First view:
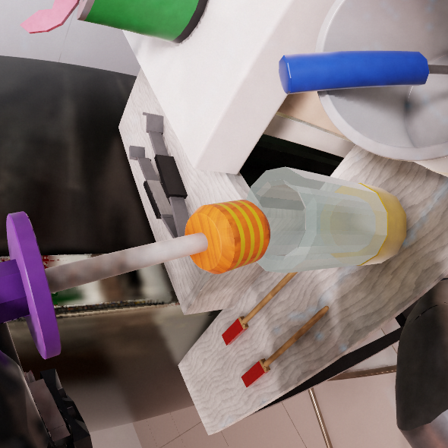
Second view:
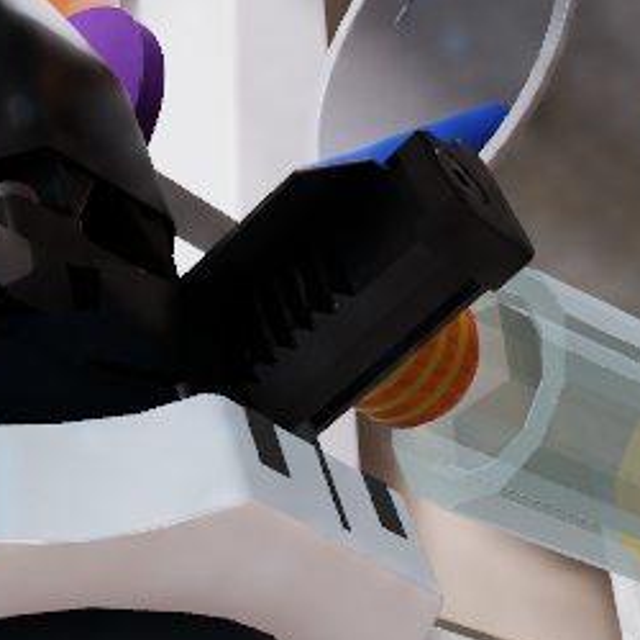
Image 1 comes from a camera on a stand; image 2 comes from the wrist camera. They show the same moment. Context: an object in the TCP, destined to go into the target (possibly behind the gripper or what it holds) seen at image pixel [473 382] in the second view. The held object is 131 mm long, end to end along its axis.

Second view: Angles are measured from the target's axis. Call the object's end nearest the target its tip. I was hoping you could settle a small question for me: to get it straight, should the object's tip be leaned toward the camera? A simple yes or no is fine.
Yes

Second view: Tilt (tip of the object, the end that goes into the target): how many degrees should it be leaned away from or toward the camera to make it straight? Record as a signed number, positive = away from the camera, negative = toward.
-10°

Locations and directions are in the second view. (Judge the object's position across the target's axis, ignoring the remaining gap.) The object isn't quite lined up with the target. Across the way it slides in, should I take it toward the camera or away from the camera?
away

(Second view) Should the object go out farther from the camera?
Yes

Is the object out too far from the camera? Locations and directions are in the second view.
No

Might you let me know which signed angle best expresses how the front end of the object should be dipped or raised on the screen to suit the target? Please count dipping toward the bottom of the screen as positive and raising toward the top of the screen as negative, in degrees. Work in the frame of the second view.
-6°

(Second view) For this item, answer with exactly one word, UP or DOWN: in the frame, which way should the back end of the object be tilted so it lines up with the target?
DOWN
